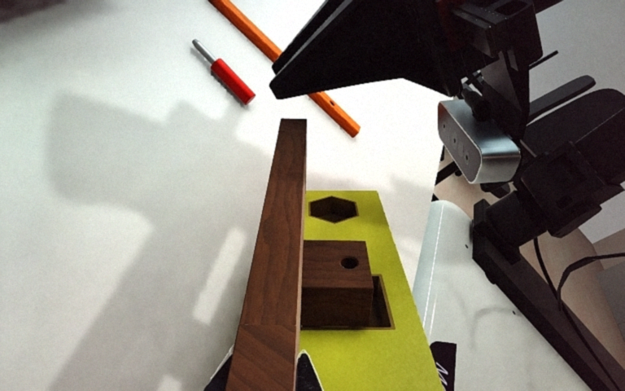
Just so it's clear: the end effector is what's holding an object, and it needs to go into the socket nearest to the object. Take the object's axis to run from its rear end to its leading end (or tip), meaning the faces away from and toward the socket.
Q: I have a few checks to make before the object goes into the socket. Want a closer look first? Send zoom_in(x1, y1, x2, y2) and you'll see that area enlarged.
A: zoom_in(190, 121, 460, 391)
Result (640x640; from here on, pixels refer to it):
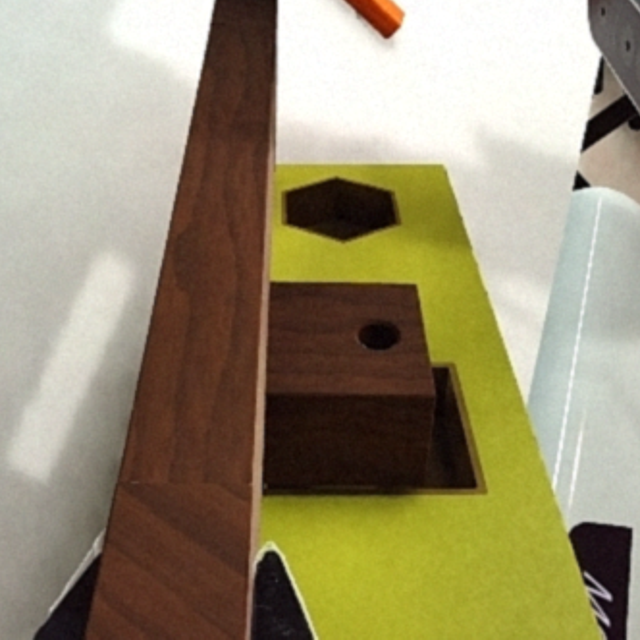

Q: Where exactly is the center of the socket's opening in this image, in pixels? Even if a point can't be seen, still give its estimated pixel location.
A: (364, 423)

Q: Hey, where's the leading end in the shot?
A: (324, 422)

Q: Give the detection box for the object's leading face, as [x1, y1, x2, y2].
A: [227, 365, 425, 487]

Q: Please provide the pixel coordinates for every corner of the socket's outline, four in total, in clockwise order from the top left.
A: (267, 367), (448, 366), (477, 488), (264, 489)

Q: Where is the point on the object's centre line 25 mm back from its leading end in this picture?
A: (329, 309)

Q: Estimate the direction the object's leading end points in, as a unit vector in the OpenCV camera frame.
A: [-0.02, 0.86, 0.52]

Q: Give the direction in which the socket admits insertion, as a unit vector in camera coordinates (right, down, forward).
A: [0.00, 0.88, 0.47]

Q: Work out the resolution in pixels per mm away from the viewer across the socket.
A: 3.9

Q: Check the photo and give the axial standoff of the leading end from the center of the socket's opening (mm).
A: 3.0

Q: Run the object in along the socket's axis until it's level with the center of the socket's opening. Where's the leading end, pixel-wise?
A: (323, 435)

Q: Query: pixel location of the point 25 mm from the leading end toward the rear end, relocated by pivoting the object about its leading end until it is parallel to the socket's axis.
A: (327, 304)

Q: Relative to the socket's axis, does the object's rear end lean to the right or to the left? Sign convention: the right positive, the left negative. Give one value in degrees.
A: +1

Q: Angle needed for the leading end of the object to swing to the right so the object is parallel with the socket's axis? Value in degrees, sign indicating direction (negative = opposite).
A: +1

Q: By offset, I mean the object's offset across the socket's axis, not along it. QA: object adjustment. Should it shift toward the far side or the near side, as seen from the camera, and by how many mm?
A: Far side, 3.7 mm

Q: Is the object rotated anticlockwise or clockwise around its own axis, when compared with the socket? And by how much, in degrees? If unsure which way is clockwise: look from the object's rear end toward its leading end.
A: 1 degree clockwise

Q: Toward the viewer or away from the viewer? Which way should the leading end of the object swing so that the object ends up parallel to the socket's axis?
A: Toward

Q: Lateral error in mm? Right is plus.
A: -7.0 mm

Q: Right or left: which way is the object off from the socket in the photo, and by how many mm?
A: Left, 7.0 mm

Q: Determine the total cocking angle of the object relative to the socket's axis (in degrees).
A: 3
